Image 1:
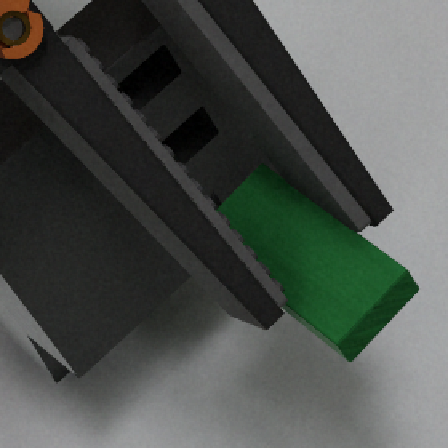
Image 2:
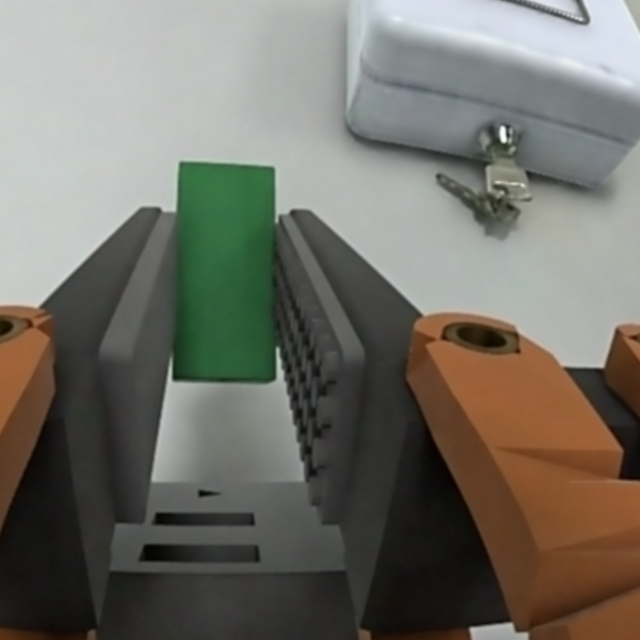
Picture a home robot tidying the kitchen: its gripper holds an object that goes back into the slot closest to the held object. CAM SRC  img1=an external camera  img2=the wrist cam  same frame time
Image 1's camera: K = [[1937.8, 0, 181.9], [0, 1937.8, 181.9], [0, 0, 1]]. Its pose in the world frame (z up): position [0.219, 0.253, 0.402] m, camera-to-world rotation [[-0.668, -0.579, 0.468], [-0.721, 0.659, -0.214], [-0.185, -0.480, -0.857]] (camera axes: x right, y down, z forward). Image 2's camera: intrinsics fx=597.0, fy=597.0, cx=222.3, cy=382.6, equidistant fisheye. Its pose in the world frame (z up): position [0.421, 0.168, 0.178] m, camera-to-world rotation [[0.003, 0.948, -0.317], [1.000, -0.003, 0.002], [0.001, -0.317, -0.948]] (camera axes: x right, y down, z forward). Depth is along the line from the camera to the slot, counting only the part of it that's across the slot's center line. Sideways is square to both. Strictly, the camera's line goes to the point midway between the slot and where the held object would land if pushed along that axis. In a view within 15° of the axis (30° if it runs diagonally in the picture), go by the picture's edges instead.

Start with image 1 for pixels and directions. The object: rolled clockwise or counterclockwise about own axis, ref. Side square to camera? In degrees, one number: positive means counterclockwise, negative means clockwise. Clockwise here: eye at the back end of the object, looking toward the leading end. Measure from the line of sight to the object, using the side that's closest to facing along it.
-10.2

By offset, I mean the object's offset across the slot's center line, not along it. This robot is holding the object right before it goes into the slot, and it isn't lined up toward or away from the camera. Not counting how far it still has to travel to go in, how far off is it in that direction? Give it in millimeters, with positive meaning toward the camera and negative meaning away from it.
+1 mm

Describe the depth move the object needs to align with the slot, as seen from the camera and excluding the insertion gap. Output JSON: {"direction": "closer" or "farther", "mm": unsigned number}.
{"direction": "farther", "mm": 1}

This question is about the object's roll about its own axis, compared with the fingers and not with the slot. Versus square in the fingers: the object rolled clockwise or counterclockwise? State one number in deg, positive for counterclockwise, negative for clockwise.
5.2

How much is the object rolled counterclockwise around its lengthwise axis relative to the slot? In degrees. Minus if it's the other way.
6.2

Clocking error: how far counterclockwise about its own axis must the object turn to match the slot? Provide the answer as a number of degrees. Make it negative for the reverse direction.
-6.2

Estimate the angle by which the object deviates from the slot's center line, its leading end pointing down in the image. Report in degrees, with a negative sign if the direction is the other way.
-4.7

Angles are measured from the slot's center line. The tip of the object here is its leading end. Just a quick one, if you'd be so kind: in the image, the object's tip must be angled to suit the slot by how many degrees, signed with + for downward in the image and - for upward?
+4.7°

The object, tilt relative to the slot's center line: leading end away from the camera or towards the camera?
Towards

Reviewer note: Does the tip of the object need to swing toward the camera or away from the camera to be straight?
The tip needs to swing 10.2° away from the camera.
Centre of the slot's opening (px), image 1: x=176, y=149
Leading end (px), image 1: x=235, y=205
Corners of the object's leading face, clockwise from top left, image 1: x=261, y=161, x=275, y=181, x=209, y=250, x=193, y=230
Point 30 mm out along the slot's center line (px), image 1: x=258, y=199
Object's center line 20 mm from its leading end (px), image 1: x=300, y=256
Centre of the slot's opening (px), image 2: x=203, y=519
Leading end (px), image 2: x=223, y=381
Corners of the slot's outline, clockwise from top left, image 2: x=155, y=512, x=253, y=512, x=255, y=526, x=150, y=525
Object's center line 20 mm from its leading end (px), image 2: x=224, y=276
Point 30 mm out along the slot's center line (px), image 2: x=202, y=363
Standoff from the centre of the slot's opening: 27 mm
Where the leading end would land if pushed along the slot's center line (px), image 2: x=223, y=519
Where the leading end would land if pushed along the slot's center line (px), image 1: x=163, y=161
